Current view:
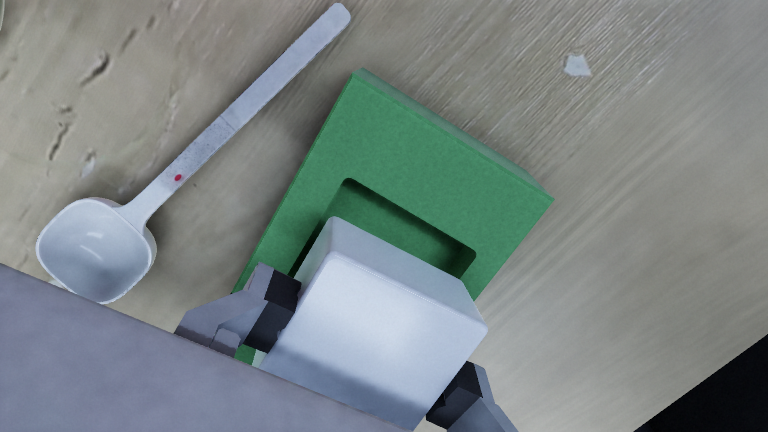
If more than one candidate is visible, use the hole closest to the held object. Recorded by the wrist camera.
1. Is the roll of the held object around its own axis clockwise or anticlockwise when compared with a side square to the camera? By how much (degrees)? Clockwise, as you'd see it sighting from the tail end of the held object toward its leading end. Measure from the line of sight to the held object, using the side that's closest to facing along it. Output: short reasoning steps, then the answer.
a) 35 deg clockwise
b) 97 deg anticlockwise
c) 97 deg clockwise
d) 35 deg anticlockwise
Across its leading end, its midline runs from x=293, y=278 to x=425, y=339
Square to the camera, that would run from x=285, y=318 to x=436, y=301
So it's rolled about 35° clockwise
Answer: a

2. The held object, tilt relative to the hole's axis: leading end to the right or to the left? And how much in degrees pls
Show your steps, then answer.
Leading end at x=361, y=310
20 mm back along its center line: x=365, y=343
If it were straight, that would be at x=356, y=344
The difference has a component of 8.7 px to the right
At about 3.09 px/mm, that's 8.7 / 3.09 = 2.8 mm
Its tail end leans asin(2.8 / 20) = 8° that way, so its leading end points to the left
Answer: 8 deg left

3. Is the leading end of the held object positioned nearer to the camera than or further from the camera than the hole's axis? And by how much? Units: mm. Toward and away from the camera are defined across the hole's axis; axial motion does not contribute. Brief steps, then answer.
Leading end at x=361, y=310, hole at x=374, y=274
Gap along the axis ≈ 12.4 mm
Pushed straight in, it lands at x=364, y=293
Its miss has a component of 20.1 px further from the camera
Scale that way ≈ 2.28 px/mm
Offset = 20.1 / 2.28 = 8.8 mm
Answer: 8.8 mm further
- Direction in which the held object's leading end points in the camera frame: [-0.10, -0.35, 0.93]
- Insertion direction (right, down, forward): [0.04, -0.35, 0.94]
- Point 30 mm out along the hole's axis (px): x=368, y=318
